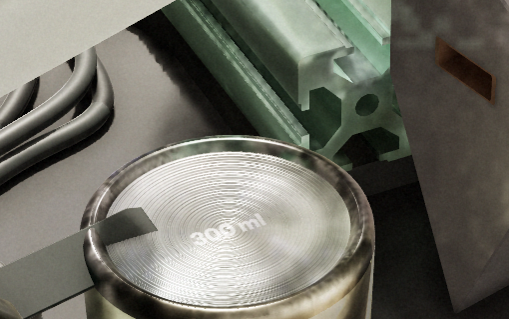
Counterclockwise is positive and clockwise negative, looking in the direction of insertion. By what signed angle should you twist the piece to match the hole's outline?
+23.1°
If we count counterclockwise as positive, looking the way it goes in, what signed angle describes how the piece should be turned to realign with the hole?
23.1°
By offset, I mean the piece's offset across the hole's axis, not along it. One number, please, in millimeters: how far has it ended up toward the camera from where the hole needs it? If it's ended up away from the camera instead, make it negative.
-5 mm
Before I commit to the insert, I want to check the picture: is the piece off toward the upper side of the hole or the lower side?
It's off toward the lower side in the picture.
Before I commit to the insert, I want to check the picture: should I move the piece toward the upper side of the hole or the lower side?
Move it toward the upper side in the picture.
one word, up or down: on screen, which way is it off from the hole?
down
